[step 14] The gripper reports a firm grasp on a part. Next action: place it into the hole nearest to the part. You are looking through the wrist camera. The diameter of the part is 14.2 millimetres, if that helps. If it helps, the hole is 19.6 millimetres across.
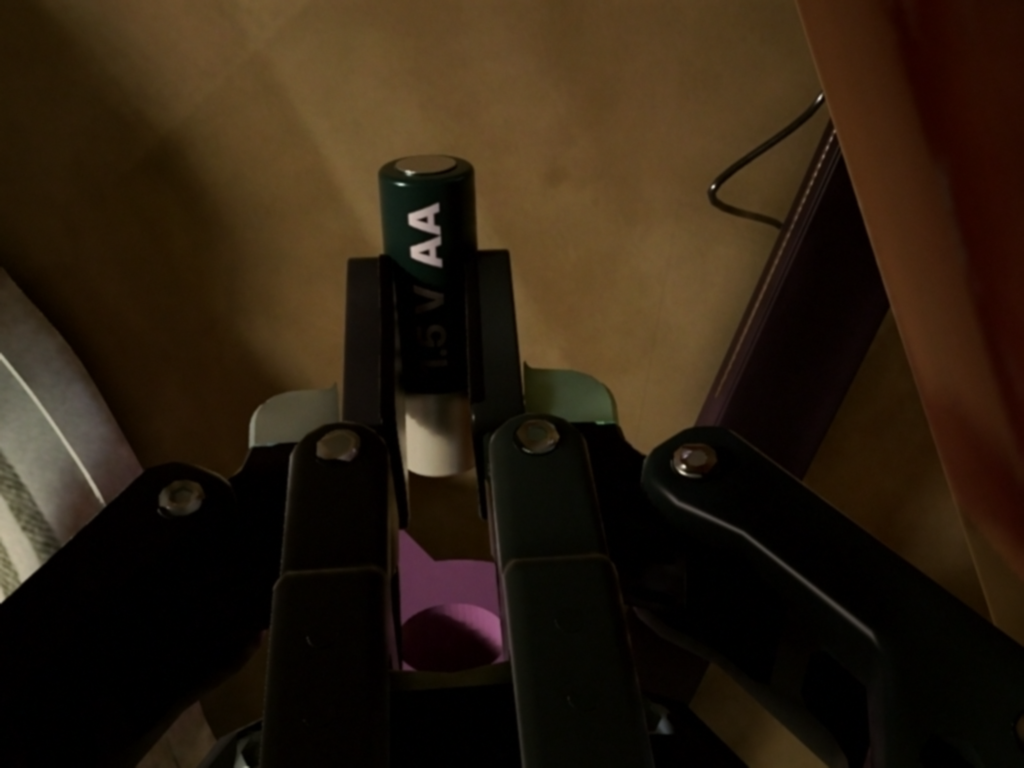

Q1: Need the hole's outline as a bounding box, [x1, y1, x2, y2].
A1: [395, 603, 507, 676]
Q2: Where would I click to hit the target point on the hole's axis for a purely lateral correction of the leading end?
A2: (441, 470)
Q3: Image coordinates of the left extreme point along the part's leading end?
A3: (401, 465)
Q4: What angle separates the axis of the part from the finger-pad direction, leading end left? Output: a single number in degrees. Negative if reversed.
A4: 0
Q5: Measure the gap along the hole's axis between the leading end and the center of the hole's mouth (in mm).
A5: 35
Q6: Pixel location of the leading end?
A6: (443, 463)
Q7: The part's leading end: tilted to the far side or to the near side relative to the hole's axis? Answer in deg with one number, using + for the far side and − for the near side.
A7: -2
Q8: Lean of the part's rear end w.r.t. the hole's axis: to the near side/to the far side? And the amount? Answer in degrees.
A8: 2 deg to the far side
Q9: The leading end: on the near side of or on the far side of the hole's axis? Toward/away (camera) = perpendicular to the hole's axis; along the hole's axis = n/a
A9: far side
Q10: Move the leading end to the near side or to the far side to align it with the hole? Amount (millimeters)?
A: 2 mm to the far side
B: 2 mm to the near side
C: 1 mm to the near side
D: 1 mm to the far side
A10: B
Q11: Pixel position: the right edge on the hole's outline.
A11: (507, 634)
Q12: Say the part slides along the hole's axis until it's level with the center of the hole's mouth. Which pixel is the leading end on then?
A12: (452, 630)
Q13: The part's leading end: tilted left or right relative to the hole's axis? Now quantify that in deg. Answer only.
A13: 0 deg
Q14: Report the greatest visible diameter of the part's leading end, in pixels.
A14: 82
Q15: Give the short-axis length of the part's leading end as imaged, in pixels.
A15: 41
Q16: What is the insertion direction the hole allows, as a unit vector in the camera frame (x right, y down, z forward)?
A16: [0.02, 0.88, 0.47]
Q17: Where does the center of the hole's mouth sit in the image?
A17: (451, 638)
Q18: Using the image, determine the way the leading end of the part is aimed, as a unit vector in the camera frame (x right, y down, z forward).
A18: [0.02, 0.89, 0.45]
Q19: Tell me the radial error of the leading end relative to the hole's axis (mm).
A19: 2
